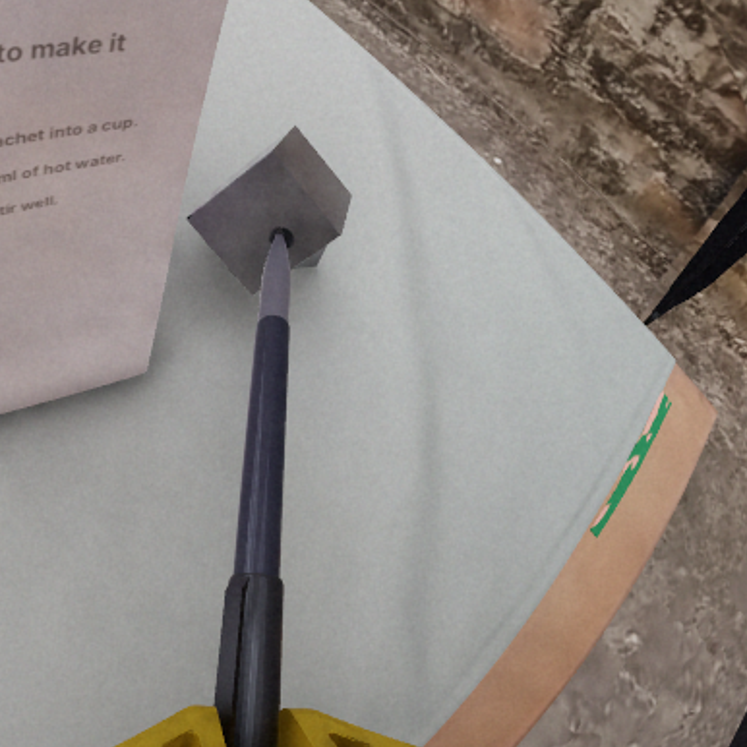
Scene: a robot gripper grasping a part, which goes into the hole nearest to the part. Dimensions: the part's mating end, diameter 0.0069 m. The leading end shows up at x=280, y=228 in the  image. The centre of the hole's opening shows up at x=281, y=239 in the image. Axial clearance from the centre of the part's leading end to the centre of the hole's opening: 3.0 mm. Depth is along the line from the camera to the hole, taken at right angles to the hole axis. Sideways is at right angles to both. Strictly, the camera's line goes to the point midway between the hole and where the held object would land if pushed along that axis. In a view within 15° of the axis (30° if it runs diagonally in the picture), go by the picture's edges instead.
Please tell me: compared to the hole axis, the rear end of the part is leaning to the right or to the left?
Right

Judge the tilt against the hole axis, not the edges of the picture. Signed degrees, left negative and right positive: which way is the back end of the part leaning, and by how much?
+14°

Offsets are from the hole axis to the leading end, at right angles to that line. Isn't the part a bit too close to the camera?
Yes

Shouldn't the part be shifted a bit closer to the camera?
No

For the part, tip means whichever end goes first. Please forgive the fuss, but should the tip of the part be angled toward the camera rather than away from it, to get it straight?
No

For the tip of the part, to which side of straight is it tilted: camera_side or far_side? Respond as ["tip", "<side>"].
["tip", "camera_side"]

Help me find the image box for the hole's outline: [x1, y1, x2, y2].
[269, 227, 293, 250]

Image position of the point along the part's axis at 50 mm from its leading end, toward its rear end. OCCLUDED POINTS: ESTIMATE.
x=270, y=351

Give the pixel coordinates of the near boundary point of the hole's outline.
x=286, y=229

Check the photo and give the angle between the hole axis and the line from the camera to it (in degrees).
25°

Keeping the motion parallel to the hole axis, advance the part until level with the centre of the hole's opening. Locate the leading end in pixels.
x=282, y=224

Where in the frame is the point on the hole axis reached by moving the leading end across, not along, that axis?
x=279, y=242

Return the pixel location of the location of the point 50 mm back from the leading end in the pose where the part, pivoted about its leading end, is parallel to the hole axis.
x=238, y=304

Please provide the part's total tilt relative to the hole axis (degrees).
18°
